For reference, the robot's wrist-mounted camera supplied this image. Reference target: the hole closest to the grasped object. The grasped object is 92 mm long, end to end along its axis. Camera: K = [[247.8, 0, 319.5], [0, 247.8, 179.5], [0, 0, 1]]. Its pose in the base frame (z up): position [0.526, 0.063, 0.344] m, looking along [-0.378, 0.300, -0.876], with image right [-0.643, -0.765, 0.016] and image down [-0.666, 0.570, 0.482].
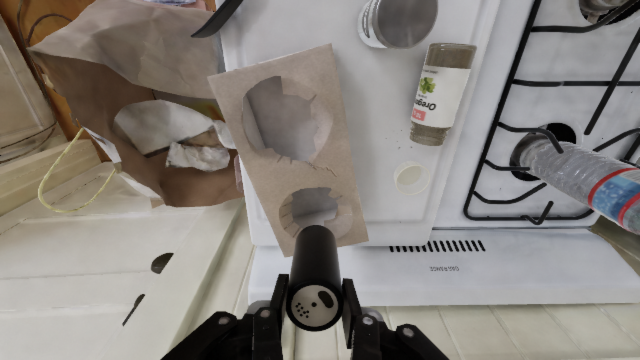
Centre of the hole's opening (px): [316, 216]
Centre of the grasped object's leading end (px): [315, 243]
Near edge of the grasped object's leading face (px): [315, 224]
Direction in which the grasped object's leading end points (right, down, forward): [-0.01, -0.18, 0.98]
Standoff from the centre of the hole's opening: 40 mm
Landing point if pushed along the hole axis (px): [315, 219]

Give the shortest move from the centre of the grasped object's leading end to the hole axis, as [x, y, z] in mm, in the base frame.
[2.4, -2.6, 0.0]

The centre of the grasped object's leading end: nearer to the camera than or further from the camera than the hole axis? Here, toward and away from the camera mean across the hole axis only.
Further

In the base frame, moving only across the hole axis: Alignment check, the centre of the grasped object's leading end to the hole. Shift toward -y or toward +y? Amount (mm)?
3 mm -y

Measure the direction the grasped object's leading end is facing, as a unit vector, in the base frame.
[-0.25, 0.20, -0.95]

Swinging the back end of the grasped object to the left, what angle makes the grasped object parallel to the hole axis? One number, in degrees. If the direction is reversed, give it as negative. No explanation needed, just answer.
-1

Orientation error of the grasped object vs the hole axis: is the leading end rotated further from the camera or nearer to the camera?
Further

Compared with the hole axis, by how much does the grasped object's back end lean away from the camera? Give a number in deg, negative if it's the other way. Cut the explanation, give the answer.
-19
